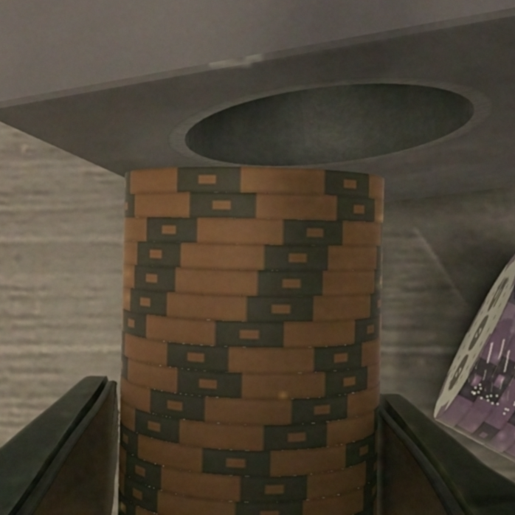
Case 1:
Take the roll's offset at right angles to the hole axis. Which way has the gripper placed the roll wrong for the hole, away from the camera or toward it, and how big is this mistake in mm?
Away from the camera, 1.7 mm.
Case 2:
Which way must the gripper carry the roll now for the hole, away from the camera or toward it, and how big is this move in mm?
Toward the camera, 1.7 mm.
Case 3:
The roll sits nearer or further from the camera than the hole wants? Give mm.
Further, 1.7 mm.
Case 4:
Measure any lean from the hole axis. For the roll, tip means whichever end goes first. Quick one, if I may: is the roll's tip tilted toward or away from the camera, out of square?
Toward
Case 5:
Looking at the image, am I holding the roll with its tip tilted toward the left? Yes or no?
No
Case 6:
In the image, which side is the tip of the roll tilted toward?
Right
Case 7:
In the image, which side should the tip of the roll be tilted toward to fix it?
Left
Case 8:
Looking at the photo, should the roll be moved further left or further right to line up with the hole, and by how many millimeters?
Further right, 11.6 mm
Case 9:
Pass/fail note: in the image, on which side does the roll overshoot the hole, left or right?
Left
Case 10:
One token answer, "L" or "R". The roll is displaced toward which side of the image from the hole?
L
